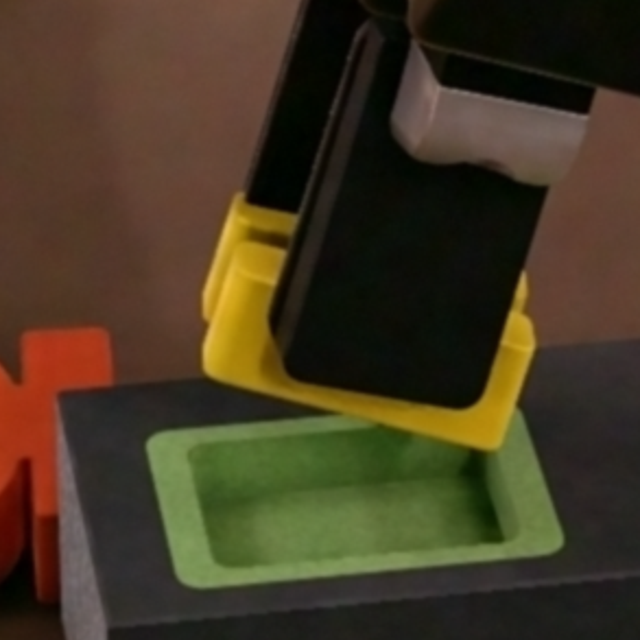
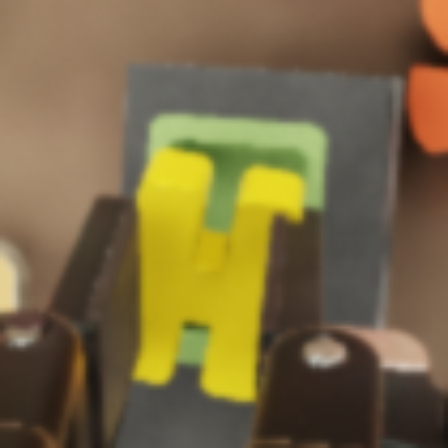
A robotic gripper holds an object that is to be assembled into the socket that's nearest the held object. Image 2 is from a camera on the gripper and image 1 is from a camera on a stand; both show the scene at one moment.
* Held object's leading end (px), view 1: (349, 372)
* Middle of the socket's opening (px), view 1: (352, 492)
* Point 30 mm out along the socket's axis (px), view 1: (354, 254)
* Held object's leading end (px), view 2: (211, 256)
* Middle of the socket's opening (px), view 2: (230, 245)
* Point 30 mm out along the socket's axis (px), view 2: (187, 276)
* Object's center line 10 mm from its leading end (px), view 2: (204, 289)
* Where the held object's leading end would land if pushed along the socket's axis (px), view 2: (231, 242)
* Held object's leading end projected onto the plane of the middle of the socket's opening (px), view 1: (348, 491)
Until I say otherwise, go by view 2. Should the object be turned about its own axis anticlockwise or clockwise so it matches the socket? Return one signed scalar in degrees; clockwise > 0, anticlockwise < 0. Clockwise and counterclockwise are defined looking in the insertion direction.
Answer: -9
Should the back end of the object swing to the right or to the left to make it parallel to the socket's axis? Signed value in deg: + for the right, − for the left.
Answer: -6
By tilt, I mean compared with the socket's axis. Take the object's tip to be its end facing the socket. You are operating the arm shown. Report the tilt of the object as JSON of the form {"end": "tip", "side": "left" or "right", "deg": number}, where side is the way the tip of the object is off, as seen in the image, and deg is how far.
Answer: {"end": "tip", "side": "left", "deg": 6}
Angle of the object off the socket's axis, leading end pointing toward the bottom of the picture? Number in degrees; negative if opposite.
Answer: -18
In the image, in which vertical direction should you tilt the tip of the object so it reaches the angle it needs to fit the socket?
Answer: Down
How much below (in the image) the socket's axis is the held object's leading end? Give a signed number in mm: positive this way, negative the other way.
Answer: -0.5
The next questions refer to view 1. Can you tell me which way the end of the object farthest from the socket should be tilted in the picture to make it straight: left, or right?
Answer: Left
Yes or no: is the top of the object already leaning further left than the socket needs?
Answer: no
